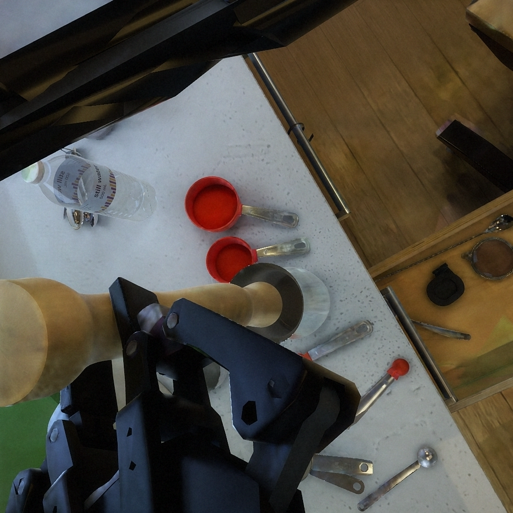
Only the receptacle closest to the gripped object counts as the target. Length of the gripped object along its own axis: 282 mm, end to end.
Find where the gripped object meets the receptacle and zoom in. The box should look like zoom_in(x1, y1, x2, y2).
zoom_in(190, 240, 340, 390)
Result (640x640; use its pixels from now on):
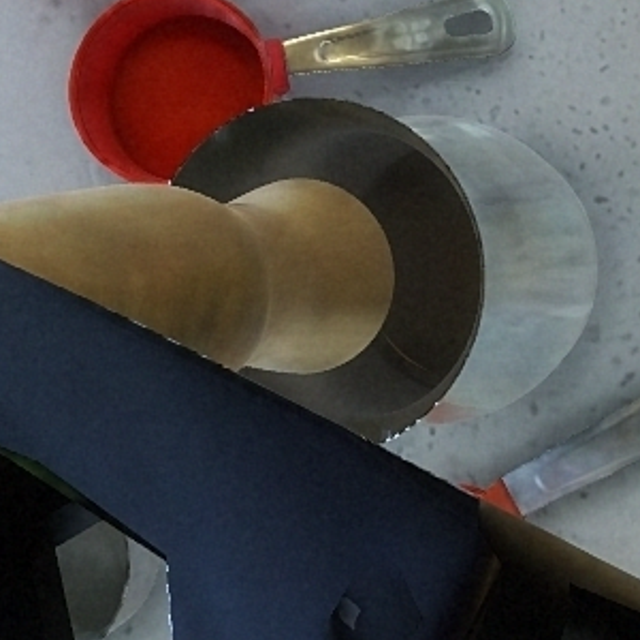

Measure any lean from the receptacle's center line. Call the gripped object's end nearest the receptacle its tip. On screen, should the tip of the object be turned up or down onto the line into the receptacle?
down

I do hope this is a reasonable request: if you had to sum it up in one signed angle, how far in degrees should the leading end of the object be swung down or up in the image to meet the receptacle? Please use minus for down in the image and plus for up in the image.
-1.6°

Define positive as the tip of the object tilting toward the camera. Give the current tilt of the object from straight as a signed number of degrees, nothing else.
-1.6

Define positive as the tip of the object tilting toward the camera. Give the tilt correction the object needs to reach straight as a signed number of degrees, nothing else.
1.6

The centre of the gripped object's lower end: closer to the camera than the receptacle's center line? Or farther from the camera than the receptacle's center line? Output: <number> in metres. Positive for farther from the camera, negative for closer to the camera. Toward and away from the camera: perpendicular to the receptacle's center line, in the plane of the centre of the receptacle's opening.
0.000
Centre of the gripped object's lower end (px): x=302, y=275
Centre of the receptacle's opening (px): x=311, y=275
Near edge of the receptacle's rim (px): x=483, y=264
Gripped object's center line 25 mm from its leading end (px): x=268, y=280
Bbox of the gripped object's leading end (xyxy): [213, 180, 394, 370]
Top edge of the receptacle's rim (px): x=300, y=99
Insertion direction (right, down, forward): [0.32, 0.09, 0.94]
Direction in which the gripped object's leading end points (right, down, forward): [0.30, 0.06, 0.95]
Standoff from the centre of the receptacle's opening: 0.006 m
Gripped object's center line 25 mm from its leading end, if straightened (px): x=264, y=277
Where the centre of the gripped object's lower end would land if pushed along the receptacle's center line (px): x=310, y=274
